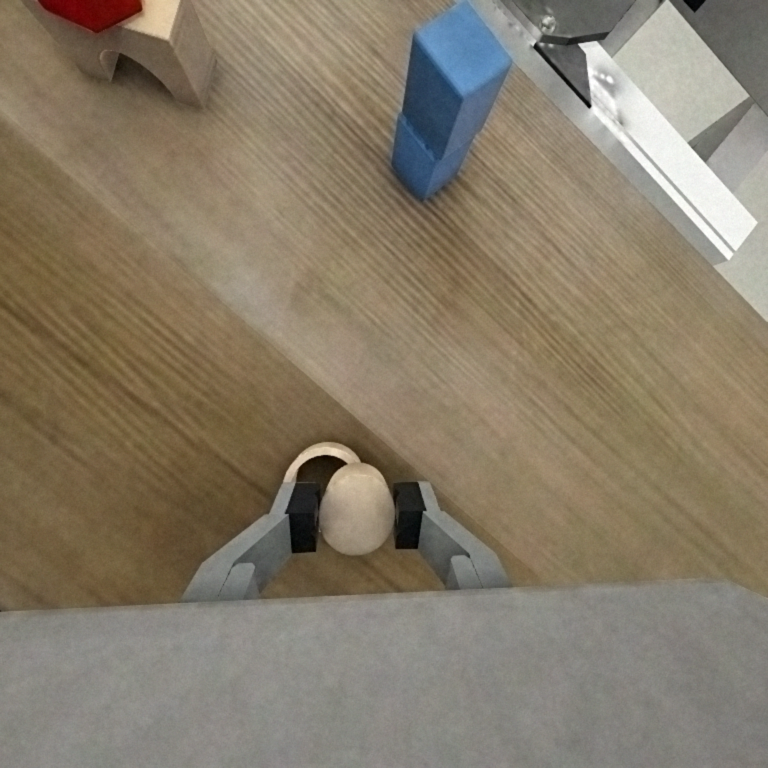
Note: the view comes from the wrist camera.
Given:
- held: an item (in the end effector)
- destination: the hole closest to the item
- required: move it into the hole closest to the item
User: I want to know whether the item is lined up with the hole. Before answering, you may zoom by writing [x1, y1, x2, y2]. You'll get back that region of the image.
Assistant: [250, 370, 480, 600]
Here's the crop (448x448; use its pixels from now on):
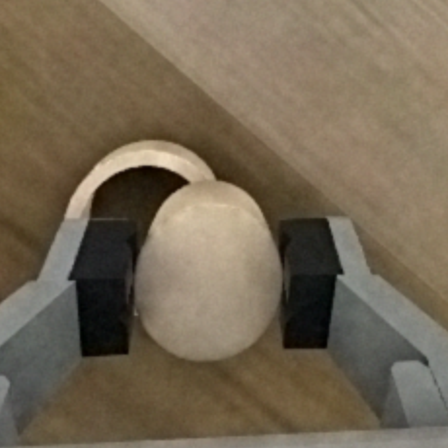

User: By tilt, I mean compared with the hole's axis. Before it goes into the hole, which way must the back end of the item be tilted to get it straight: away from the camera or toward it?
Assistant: The back end must be tilted 6° away from the camera.

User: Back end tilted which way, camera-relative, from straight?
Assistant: Toward the camera.

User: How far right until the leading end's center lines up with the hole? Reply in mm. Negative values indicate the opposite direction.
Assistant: -16.1

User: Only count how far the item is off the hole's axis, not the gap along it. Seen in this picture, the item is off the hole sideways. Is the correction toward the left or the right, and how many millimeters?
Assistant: Toward the left, 16.1 mm
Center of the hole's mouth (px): (144,232)
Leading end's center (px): (209,239)
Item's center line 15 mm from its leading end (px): (209,259)
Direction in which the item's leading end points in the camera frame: [-0.10, 0.13, 0.99]
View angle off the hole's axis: 21 degrees
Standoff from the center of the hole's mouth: 2.3 mm
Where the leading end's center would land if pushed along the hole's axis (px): (209,236)
